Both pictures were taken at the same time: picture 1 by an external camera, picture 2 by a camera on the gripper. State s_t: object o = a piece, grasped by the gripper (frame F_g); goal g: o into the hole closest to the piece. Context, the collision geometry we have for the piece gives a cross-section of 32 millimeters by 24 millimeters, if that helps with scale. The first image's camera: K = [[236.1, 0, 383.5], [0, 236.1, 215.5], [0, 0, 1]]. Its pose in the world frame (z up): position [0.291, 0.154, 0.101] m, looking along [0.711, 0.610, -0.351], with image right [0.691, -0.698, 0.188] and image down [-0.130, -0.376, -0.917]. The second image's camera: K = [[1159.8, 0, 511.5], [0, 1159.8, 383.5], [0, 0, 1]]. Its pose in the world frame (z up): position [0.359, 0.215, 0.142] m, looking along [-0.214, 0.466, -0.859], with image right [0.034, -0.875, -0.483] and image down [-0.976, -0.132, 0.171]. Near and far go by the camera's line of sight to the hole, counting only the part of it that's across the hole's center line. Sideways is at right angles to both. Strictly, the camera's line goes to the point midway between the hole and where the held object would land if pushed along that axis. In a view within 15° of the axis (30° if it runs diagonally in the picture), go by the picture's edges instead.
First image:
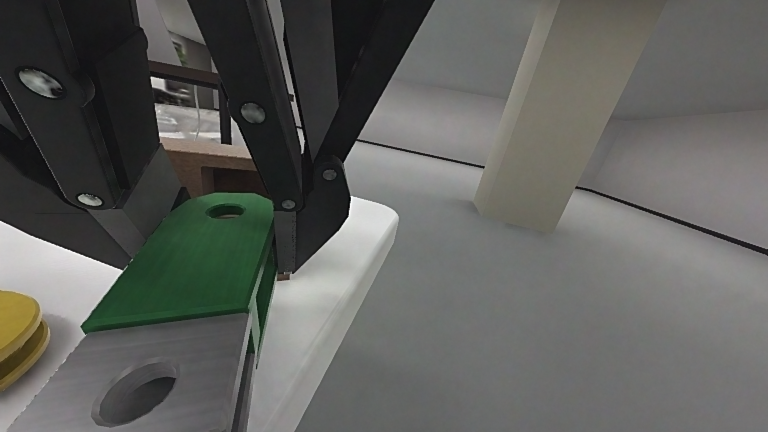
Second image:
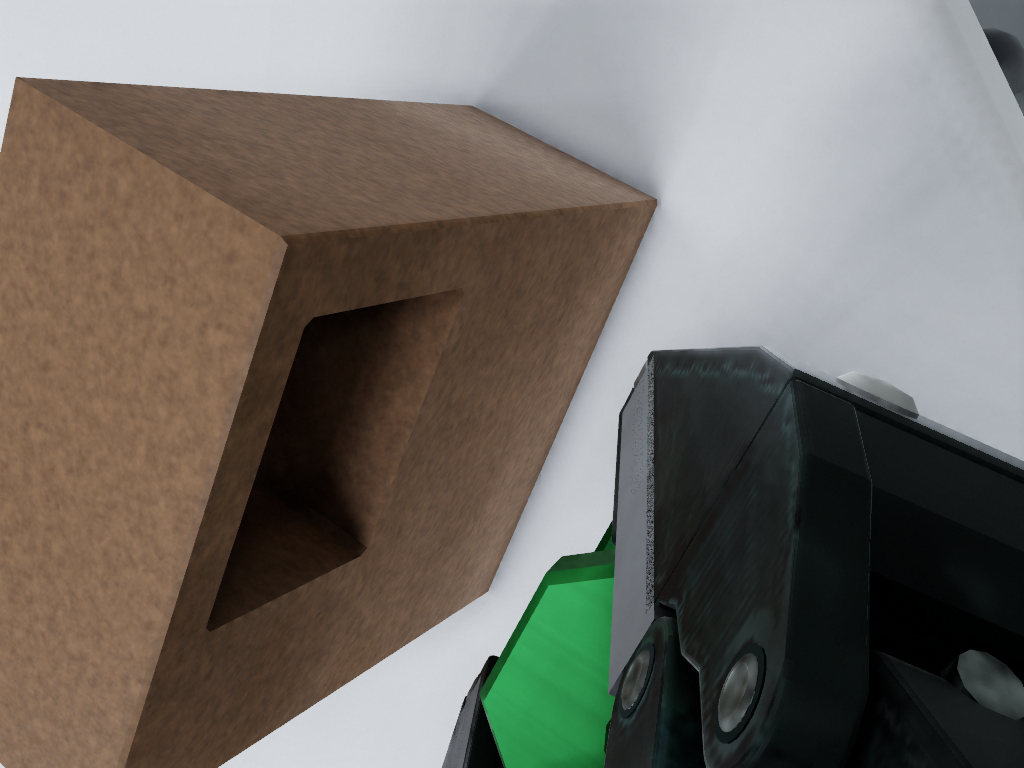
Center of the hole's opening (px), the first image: (243, 194)
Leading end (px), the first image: (240, 218)
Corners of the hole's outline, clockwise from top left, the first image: (200, 165), (279, 172), (278, 217), (204, 216)
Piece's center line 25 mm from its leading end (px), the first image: (224, 255)
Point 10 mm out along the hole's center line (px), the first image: (241, 200)
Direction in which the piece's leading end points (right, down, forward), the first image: [-0.30, -0.48, 0.83]
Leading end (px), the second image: (566, 577)
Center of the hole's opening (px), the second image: (340, 454)
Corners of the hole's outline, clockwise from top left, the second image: (307, 318), (467, 287), (365, 553), (203, 635)
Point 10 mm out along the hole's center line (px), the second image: (421, 508)
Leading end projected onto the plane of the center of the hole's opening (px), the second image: (359, 440)
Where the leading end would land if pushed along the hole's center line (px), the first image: (245, 198)
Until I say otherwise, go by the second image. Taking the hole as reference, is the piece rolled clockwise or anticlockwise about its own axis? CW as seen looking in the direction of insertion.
Anticlockwise
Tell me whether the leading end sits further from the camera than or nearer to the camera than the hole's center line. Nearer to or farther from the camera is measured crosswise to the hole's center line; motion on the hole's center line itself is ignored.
Further
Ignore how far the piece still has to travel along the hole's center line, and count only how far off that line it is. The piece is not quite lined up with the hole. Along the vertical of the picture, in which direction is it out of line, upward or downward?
Upward
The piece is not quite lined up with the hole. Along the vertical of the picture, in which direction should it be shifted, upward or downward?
Downward
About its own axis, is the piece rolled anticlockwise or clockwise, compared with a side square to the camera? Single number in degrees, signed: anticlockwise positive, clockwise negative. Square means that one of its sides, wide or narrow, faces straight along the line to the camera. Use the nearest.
34
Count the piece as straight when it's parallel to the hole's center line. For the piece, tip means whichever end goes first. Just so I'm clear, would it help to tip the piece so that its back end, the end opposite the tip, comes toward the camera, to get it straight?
Yes
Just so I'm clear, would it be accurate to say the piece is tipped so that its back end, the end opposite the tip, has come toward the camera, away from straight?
No
